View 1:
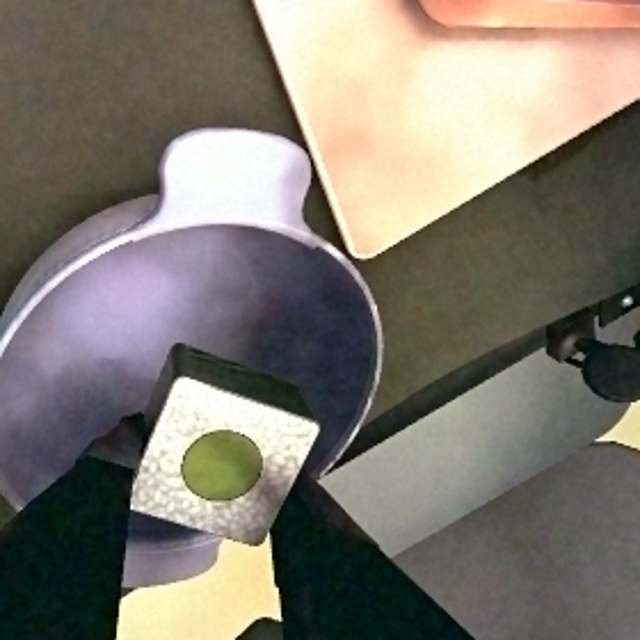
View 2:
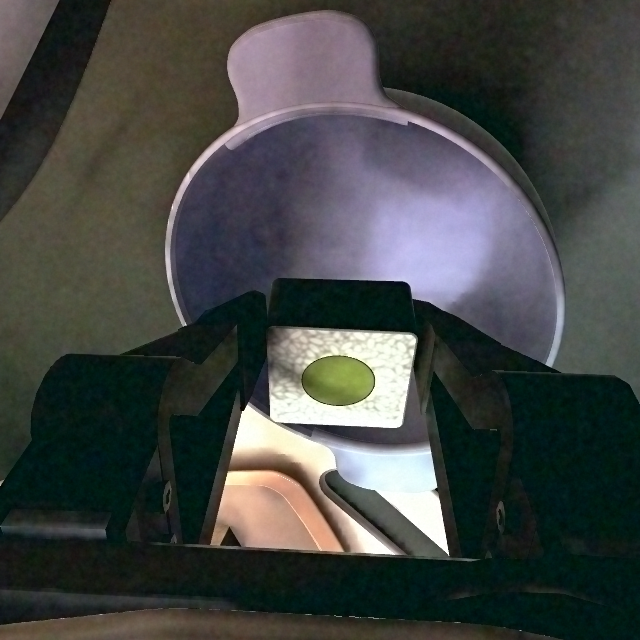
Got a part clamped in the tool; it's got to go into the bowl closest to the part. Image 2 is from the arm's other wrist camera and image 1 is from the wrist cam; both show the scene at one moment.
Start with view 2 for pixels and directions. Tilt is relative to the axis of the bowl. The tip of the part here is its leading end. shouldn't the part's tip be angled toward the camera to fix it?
no

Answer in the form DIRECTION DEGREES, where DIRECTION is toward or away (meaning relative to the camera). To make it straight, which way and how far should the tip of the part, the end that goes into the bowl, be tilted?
away 2

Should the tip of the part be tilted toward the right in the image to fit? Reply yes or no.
yes

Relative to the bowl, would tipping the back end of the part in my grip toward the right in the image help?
No
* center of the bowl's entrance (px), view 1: (198, 410)
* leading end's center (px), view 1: (211, 419)
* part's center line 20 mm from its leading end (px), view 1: (220, 463)
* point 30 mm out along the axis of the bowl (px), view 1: (234, 493)
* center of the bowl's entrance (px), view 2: (348, 308)
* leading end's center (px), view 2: (339, 327)
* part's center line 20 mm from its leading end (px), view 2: (339, 378)
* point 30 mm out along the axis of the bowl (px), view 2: (318, 370)
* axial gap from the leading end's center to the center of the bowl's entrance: 6.6 mm
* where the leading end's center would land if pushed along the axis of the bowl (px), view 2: (345, 315)
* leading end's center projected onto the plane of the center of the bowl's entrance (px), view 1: (204, 403)
